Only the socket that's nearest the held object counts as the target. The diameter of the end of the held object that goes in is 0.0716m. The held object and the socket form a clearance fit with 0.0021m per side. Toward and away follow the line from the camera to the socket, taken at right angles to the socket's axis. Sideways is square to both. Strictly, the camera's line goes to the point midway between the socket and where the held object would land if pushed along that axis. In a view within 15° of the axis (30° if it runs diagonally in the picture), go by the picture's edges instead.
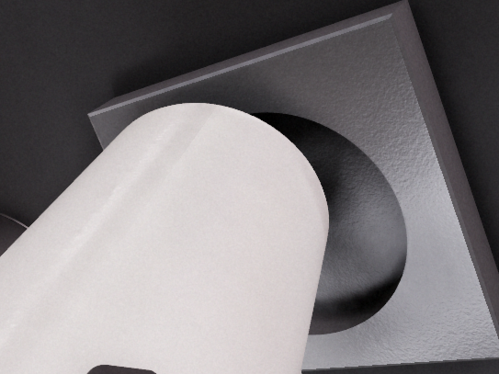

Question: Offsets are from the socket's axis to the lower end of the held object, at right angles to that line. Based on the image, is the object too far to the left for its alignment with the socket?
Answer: Yes
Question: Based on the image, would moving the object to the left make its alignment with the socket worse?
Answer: Yes
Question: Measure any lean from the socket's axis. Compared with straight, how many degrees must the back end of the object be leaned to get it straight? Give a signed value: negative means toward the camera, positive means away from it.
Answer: -3°
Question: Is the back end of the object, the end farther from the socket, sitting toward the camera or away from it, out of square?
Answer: Away from it
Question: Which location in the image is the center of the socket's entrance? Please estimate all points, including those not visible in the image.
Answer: x=280, y=229
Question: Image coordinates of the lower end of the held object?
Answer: x=213, y=202
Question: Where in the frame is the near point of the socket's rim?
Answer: x=357, y=146
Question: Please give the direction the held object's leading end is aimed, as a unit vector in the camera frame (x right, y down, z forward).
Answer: [0.35, -0.53, 0.78]
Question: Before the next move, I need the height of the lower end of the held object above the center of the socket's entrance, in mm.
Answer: 8.6 mm
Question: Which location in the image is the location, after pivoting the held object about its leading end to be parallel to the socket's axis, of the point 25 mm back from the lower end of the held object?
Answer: x=176, y=240
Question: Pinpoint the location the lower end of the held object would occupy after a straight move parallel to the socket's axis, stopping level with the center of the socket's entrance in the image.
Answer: x=225, y=190
